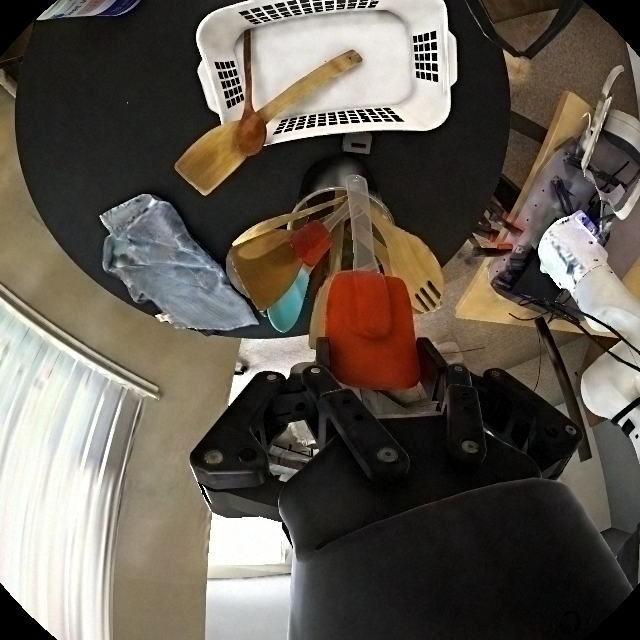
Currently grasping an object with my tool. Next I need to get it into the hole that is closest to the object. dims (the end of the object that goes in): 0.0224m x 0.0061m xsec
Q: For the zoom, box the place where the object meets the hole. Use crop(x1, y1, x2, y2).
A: crop(310, 130, 410, 230)
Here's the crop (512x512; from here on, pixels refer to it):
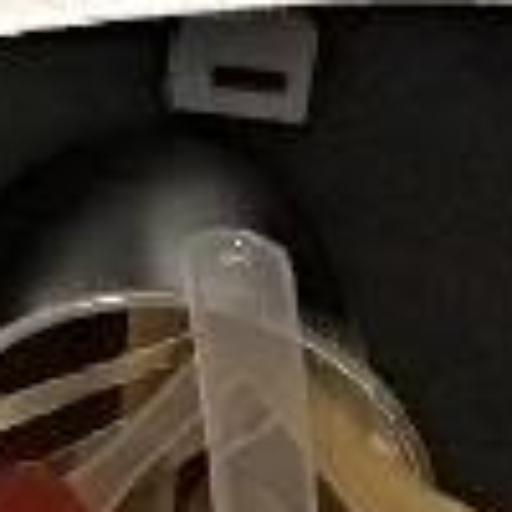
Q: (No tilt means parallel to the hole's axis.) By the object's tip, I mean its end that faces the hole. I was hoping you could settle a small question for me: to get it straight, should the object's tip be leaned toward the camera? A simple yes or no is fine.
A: No
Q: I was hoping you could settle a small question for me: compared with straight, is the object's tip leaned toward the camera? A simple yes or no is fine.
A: Yes
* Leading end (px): (230, 235)
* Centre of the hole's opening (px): (249, 80)
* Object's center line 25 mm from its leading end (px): (238, 283)
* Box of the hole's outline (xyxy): [210, 65, 287, 93]
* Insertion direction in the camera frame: [0.02, -0.77, 0.64]
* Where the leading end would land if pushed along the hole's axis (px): (194, 82)
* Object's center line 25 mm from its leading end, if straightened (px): (240, 278)
